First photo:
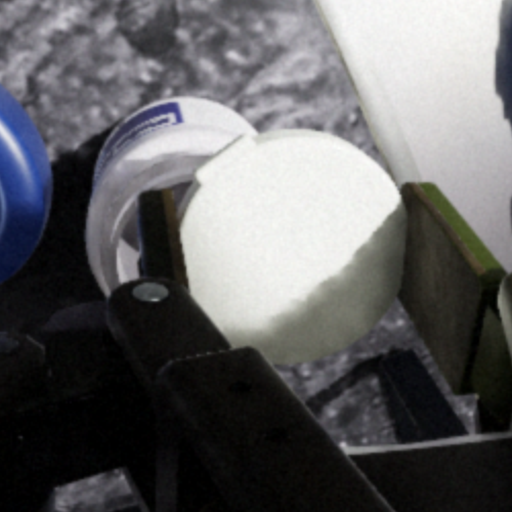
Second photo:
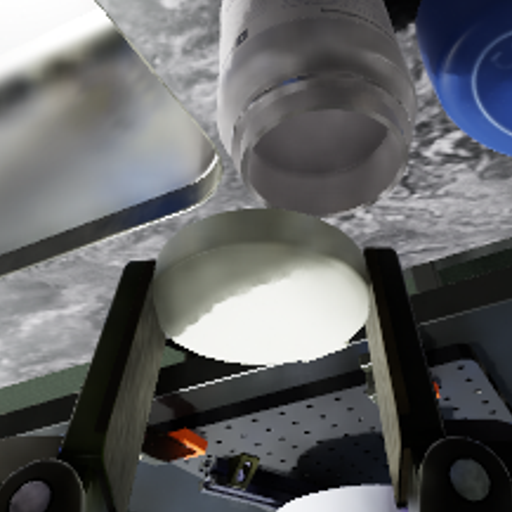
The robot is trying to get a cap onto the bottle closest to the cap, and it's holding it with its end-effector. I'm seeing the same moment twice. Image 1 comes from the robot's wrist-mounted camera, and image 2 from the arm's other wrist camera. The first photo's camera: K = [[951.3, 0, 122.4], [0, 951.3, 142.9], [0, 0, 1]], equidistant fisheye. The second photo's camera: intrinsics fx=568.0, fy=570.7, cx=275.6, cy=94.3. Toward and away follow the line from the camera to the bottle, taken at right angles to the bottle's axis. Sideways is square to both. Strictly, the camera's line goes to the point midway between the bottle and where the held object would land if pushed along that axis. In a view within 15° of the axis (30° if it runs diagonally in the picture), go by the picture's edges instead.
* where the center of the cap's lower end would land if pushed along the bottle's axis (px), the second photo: [259, 199]
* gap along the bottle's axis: 20.0 mm
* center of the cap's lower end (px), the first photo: [287, 242]
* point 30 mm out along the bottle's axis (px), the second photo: [342, 292]
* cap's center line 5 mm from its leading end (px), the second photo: [260, 298]
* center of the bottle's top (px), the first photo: [199, 260]
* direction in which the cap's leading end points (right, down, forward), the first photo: [-0.03, -0.25, 0.97]
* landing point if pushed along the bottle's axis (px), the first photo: [272, 212]
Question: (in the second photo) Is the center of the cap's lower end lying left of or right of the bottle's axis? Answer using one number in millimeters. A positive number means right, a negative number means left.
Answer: -15.4
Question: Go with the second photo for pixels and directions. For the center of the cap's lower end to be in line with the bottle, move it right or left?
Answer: right
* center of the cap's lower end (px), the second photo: [261, 276]
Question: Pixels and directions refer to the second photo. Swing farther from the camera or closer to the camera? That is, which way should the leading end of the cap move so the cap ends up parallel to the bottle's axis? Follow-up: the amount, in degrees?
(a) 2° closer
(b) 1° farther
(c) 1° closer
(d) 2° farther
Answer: a
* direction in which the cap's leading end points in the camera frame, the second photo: [-0.01, -0.62, 0.78]
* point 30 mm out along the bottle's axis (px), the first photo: [211, 315]
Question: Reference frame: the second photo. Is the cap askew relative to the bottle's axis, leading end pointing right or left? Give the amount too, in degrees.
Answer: 2° right
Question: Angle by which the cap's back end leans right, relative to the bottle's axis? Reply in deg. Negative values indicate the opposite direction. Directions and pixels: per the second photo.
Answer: -2
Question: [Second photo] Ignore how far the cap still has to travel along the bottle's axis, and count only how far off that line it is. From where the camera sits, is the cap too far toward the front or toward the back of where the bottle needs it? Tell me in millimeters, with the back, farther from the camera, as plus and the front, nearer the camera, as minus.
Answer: +9.1 mm
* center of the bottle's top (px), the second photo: [324, 167]
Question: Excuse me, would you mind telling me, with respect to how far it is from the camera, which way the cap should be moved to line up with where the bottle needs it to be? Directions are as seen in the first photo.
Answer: Farther from the camera
